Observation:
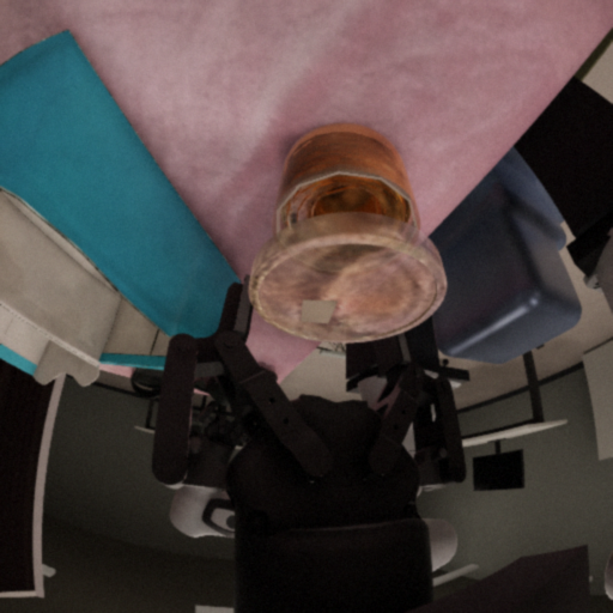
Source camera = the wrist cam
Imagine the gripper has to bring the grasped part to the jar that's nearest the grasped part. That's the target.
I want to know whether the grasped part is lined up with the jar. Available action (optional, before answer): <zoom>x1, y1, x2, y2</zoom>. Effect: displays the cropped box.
<zoom>210, 90, 490, 370</zoom>
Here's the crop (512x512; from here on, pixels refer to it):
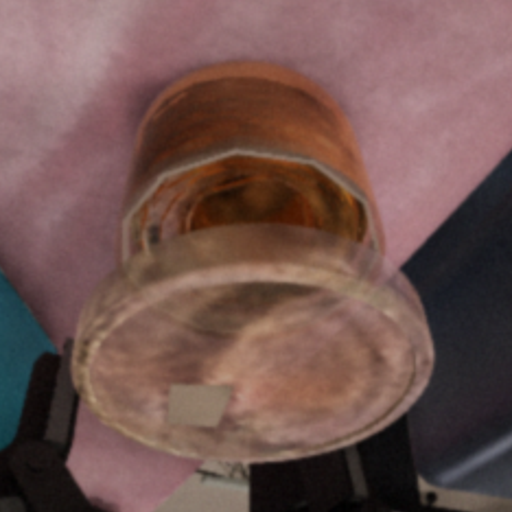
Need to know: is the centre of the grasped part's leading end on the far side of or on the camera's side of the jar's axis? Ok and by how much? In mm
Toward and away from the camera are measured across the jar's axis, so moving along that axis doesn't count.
camera's side, 6.8 mm
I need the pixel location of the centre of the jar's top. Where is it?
(250,258)
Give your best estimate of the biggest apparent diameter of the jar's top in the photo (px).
255 px
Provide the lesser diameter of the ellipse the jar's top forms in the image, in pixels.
181 px
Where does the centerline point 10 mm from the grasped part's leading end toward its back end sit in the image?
(253,388)
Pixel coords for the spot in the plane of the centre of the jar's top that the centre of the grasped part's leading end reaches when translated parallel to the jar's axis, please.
(248,242)
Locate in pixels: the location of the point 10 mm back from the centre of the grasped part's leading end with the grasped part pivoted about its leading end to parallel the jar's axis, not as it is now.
(252,388)
